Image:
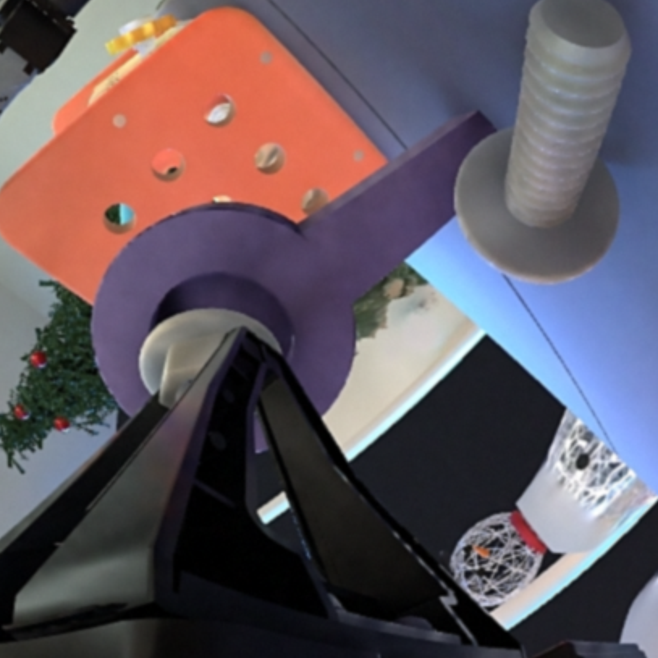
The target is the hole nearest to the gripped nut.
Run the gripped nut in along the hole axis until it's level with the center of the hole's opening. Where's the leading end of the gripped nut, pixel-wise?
(215, 350)
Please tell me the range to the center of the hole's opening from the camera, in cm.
12.7 cm
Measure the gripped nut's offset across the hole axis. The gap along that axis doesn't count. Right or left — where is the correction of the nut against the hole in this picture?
Right
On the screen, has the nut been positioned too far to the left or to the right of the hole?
It has been positioned too far to the left.
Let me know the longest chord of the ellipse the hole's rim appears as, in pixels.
145
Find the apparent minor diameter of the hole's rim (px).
134
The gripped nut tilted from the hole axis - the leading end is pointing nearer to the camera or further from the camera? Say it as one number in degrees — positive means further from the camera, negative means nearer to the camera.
-17.6
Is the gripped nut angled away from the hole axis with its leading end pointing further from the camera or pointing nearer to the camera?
Nearer
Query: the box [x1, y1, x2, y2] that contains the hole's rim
[148, 272, 293, 406]
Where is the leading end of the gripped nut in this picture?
(211, 363)
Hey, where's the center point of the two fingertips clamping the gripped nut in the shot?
(213, 379)
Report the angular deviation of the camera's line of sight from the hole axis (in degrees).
20.7
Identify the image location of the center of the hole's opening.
(220, 342)
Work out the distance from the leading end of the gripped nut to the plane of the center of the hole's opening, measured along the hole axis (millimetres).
9
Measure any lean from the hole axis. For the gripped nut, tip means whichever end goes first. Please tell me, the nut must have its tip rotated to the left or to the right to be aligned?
To the right.
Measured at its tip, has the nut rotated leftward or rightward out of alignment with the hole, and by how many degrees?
Leftward, 10.3°
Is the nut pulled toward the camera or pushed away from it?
pushed
